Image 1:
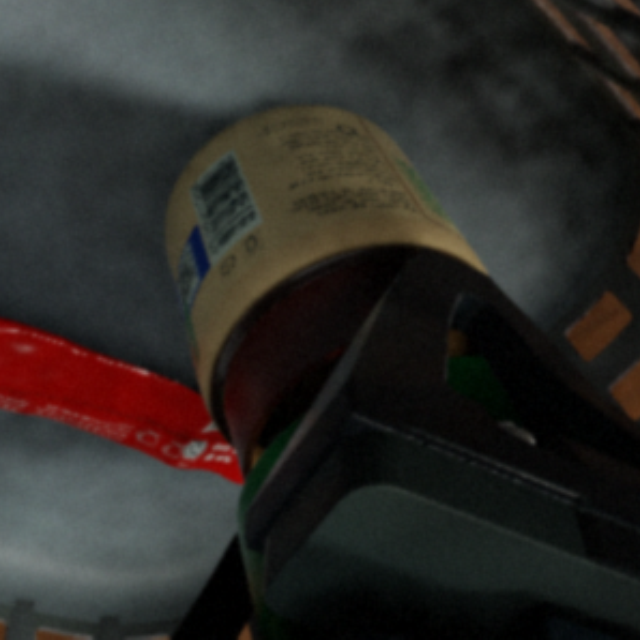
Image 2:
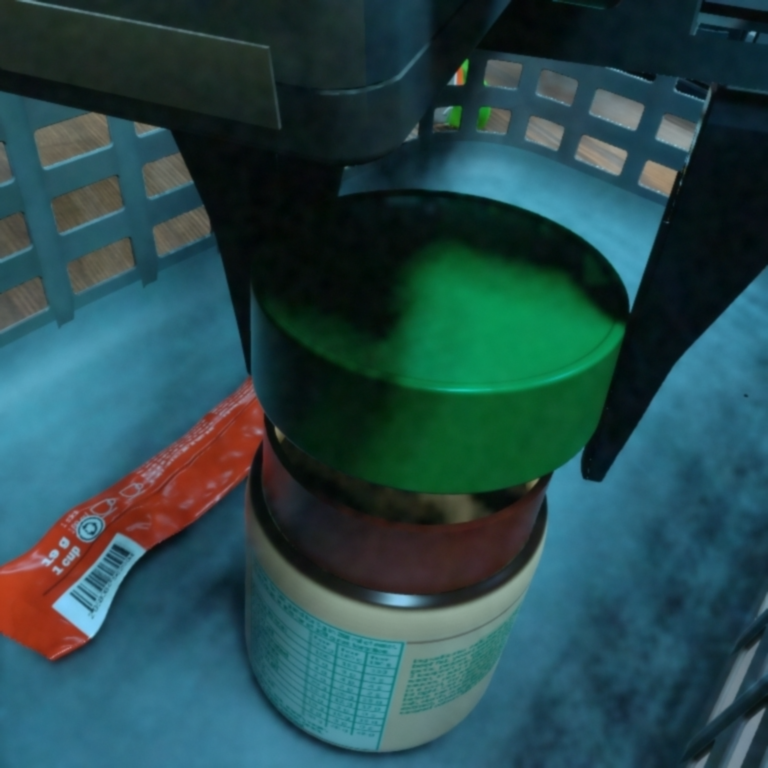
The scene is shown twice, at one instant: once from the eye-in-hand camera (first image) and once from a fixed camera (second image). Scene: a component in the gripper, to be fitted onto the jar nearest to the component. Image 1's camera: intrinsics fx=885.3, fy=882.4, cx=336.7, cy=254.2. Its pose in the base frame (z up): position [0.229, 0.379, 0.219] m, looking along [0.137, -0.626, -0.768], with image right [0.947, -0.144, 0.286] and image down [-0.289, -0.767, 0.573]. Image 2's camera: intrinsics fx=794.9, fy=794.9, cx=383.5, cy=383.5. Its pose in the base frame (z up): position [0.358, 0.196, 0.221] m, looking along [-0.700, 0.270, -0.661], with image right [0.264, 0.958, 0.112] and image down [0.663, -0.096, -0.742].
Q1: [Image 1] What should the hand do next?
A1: Tilt the component's tail end 3° right, pivoting on its leading end. Move the component 0.9 mm farther from the camera. Then guide it straight on.

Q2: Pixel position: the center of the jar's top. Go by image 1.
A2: (394, 441)

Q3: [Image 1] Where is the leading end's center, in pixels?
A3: (418, 487)

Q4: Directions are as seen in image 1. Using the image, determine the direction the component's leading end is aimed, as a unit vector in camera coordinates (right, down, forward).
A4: [-0.24, -0.61, 0.76]

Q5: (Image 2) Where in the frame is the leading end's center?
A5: (427, 366)

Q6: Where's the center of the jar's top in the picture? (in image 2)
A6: (413, 413)

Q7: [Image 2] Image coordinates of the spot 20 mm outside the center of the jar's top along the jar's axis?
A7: (428, 334)

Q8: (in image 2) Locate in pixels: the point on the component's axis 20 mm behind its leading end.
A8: (440, 275)

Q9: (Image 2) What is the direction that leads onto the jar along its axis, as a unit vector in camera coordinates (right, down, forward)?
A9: [-0.11, 0.74, 0.66]

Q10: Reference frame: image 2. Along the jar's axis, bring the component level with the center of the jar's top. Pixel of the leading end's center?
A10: (418, 413)

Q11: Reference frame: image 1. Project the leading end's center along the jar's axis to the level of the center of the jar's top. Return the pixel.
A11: (395, 437)
